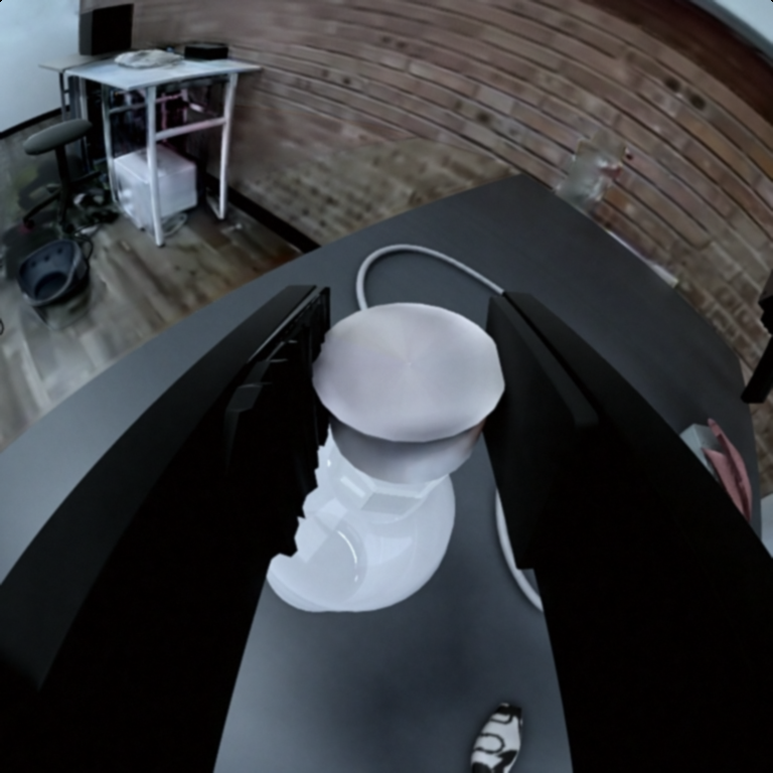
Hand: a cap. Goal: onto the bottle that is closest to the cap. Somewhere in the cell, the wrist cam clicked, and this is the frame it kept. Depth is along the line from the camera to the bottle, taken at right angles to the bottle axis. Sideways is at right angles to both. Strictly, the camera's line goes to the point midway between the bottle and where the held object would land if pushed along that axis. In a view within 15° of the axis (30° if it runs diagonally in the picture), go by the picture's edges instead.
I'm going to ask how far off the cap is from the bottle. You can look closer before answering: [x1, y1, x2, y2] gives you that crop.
[310, 300, 550, 540]
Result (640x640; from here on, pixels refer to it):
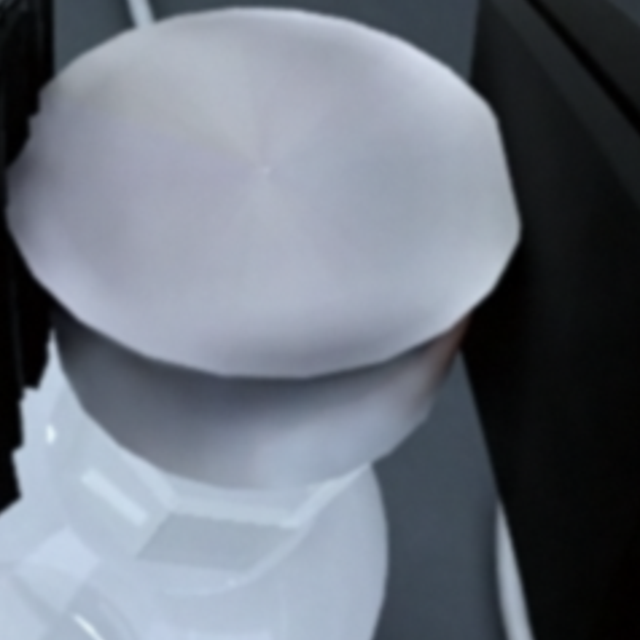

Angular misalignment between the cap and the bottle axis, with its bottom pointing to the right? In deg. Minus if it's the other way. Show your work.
Bottom at [255, 311]
10 mm back along its center line: [261, 225]
If it were straight, that would be at [299, 242]
The difference has a component of 41.5 px to the left
At about 14.19 px/mm, that's 41.5 / 14.19 = 2.9 mm
Its back end leans asin(2.9 / 10) = 17° that way, so its bottom points to the right
=> 17

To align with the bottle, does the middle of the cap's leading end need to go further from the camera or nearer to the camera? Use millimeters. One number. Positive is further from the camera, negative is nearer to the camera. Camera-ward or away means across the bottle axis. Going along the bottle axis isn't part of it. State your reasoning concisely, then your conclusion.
Bottom at [255, 311], bottle at [239, 378]
Gap along the axis ≈ 5.7 mm
Pushed straight on, it lands at [234, 345]
Its miss has a component of 25.0 px further from the camera
Scale that way ≈ 10.26 px/mm
Offset = 25.0 / 10.26 = 2.4 mm
=> -2.4

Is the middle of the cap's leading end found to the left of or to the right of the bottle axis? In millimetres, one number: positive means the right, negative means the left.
-1.8

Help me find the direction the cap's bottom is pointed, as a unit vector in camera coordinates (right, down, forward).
[0.00, 0.67, 0.74]
